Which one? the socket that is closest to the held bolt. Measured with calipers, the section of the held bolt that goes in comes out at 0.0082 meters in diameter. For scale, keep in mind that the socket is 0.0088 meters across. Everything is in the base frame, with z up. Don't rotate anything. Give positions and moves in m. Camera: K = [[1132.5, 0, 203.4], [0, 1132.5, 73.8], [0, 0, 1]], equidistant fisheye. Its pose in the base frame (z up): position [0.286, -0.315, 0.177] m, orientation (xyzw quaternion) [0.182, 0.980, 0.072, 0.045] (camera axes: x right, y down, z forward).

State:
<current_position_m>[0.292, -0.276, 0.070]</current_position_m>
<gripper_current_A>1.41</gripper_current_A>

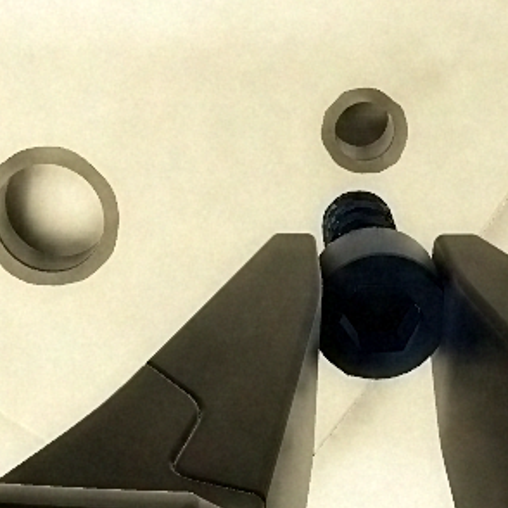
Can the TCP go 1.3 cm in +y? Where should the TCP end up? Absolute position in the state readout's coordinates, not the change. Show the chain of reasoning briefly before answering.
Now at [0.292, -0.276, 0.070]
Move by [0.000, 0.013, 0.000]
x: 0.292 + 0.000 = 0.292
y: -0.276 + 0.013 = -0.263
z: 0.070 + 0.000 = 0.070
=> [0.292, -0.263, 0.070]

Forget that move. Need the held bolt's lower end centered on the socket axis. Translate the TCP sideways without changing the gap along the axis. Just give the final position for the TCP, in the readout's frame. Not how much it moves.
[0.288, -0.277, 0.070]

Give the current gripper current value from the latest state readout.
1.41 A
